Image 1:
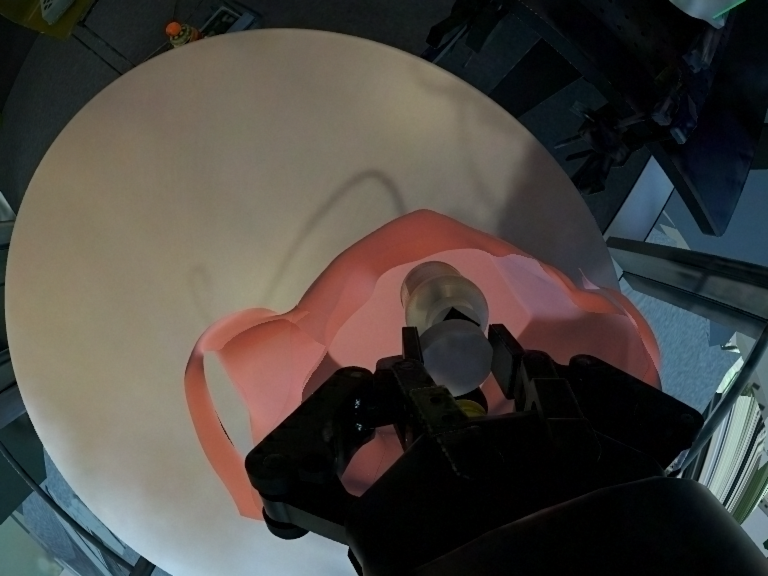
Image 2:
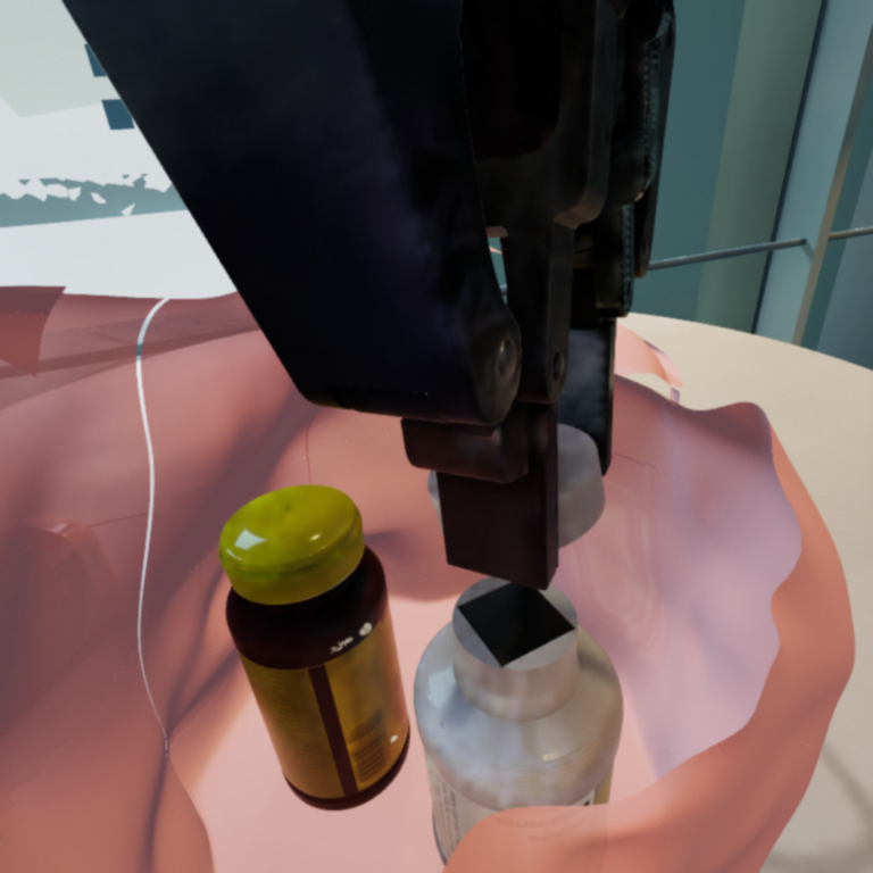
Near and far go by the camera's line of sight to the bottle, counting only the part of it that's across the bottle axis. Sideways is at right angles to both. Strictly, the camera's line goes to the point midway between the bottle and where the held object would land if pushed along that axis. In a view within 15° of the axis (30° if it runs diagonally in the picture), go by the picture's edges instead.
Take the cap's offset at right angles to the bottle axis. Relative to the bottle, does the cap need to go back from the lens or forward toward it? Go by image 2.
Forward toward the lens, 8.8 mm.
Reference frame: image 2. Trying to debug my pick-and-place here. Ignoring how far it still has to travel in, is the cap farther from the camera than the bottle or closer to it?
Farther
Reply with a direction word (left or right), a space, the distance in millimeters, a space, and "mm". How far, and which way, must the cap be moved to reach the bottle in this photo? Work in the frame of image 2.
left 1.8 mm
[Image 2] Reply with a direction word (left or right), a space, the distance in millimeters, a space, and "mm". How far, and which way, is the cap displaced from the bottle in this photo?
right 1.8 mm
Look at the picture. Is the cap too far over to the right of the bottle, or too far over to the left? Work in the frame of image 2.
right
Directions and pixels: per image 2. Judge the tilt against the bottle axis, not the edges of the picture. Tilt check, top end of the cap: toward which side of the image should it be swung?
Right
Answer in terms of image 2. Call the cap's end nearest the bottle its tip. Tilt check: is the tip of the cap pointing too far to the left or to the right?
right
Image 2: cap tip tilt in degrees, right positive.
11.3
